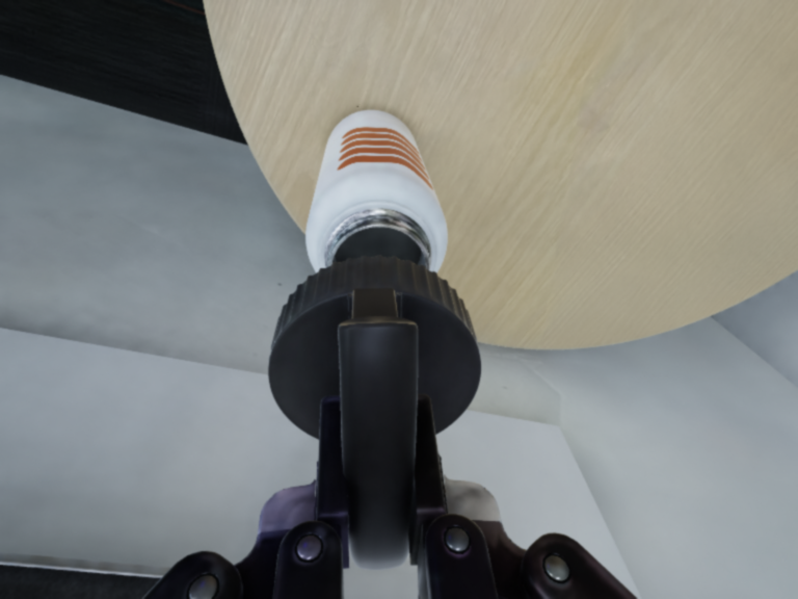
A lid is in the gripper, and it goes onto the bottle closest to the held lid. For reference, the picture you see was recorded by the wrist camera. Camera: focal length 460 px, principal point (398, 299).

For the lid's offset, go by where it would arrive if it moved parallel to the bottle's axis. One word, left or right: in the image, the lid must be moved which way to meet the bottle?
right
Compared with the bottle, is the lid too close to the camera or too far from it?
Too close
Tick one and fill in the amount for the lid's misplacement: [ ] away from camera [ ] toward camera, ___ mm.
Toward camera, 27.0 mm
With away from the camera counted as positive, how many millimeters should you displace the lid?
27.0 mm
